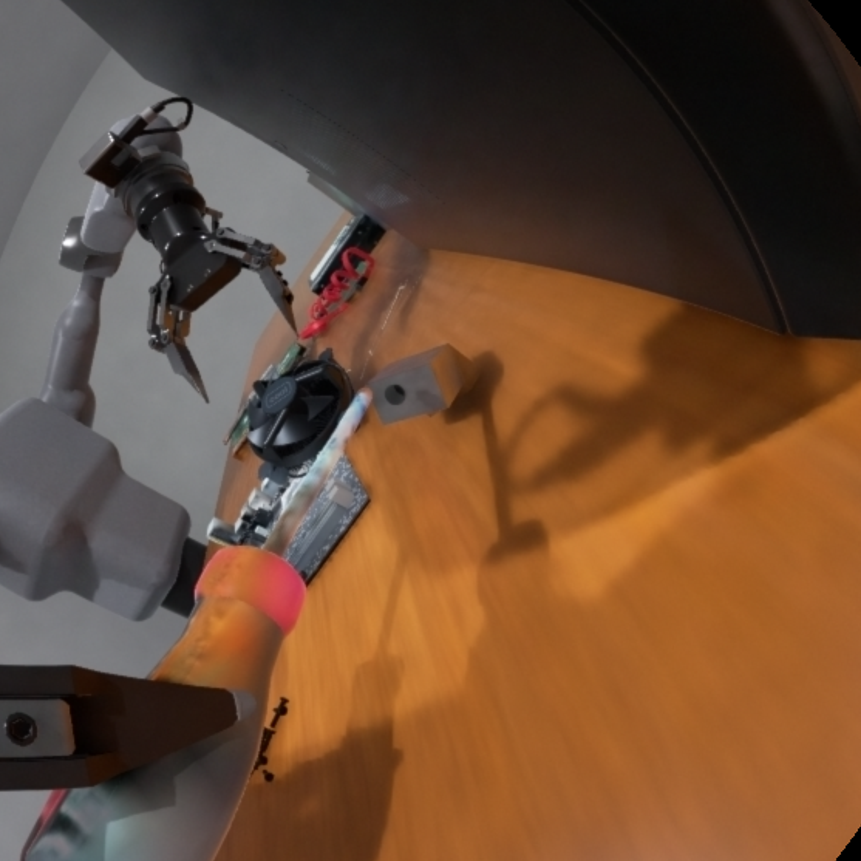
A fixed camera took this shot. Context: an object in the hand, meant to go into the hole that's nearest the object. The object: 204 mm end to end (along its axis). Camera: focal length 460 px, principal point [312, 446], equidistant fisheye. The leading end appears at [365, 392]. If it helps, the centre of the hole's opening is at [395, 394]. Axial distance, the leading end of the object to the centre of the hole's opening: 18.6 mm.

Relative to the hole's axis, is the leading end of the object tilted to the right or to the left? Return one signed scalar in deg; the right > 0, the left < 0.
-10
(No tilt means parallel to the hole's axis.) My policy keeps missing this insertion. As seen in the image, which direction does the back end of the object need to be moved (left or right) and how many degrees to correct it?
Left, 10 degrees
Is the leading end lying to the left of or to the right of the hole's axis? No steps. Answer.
Left
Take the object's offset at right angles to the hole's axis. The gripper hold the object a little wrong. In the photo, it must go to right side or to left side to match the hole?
Right side
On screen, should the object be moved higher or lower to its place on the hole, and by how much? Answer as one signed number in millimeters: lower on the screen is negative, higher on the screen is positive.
-7 mm
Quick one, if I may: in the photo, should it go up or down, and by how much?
Down, 7 mm
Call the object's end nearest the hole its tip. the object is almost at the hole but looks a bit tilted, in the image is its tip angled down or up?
its tip is angled up.
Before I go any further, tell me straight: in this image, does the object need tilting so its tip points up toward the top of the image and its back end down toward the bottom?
No
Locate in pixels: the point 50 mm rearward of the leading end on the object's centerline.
[331, 469]
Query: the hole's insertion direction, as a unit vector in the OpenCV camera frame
[0.48, -0.45, 0.75]
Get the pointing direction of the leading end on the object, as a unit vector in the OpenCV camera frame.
[0.32, -0.60, 0.73]
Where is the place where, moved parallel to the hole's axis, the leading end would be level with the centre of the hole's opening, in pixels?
[381, 378]
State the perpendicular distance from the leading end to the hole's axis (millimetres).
10 mm
